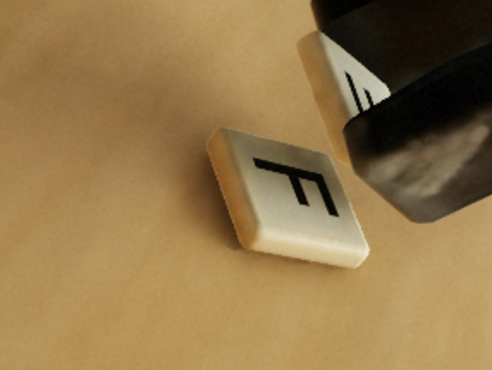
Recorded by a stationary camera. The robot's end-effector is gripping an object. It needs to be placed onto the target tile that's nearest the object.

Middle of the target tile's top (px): (297, 188)
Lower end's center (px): (347, 121)
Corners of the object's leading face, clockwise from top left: (289, 38), (360, 86), (401, 199), (333, 162)
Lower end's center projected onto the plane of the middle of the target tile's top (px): (319, 156)
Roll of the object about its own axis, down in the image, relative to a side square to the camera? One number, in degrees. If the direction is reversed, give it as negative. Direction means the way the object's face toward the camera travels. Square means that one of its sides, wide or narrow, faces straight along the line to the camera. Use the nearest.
-30
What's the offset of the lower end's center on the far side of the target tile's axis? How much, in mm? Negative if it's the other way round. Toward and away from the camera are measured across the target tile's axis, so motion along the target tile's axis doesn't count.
10.0
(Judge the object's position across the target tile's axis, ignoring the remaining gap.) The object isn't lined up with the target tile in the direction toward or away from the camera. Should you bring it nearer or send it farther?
Nearer
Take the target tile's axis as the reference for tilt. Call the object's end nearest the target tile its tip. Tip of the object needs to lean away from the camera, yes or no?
Yes
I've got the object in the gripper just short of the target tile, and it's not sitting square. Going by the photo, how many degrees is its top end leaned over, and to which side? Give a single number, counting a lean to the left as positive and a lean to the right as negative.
-20°
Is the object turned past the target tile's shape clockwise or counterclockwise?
counterclockwise
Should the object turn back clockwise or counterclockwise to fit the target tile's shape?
clockwise
